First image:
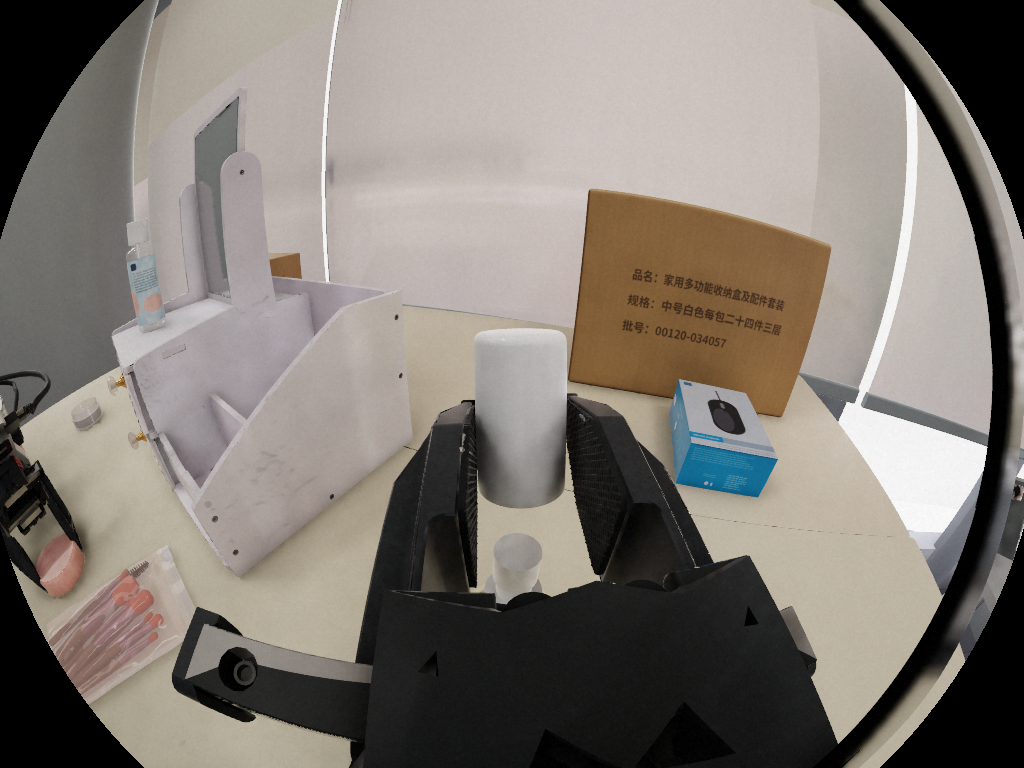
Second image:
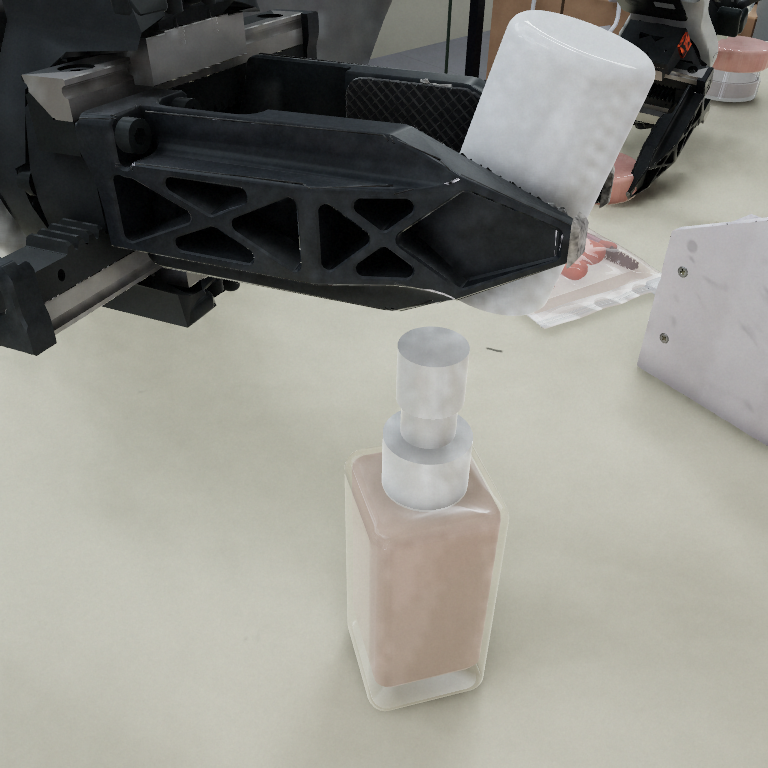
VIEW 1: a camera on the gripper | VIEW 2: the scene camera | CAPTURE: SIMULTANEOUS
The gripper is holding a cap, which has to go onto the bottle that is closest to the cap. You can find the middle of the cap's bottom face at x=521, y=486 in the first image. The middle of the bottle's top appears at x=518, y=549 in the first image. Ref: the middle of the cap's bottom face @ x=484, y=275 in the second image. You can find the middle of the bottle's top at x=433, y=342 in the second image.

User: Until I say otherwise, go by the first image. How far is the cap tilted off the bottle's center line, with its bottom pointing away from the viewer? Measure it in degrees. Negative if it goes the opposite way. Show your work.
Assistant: If it were straight, the cap would be seen about 47° from end-on
It's seen about 61° from end-on
Its rear end leans 61 - 47 = 14° away from the viewer, so its bottom points toward the viewer
Answer: -14
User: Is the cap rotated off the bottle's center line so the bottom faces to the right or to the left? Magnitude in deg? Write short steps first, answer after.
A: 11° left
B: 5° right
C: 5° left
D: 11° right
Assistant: Bottom at x=521, y=486
30 mm back along its center line: x=520, y=380
If it were straight, that would be at x=530, y=392
The difference has a component of 11.6 px to the left
At about 4.11 px/mm, that's 11.6 / 4.11 = 2.8 mm
Its rear end leans asin(2.8 / 30) = 5° that way, so its bottom points to the right
Answer: B
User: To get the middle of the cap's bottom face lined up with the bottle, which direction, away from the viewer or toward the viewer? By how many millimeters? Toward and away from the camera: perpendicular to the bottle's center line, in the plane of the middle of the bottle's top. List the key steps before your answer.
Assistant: The first image: bottom at x=521, y=486, bottle at x=518, y=549
The second image: bottom at x=484, y=275, bottle at x=433, y=342
Let g be the gap along the axis, d the offset away from the first image's camera, and s the offset to the right in the first image
s ≈ -0.9 mm
In the first image it looks 17.7 mm out along the axis: 0.6 g + 0.8 d + 0.01 s = 17.7
In the second image it looks 12.6 mm out along the axis: 0.83 g - 0.26 d - 0.49 s = 12.6
Solving: g = 17.5 mm, d = 9.0 mm
Answer: Toward, 9.0 mm
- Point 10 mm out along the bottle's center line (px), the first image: x=520, y=528
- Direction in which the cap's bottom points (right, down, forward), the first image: [0.02, 0.98, 0.22]
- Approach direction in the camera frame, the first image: [-0.06, 0.89, 0.46]
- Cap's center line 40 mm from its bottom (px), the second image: x=579, y=54
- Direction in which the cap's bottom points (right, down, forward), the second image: [-0.27, 0.73, 0.62]
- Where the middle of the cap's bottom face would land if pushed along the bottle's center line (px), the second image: x=476, y=355
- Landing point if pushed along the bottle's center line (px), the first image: x=517, y=526
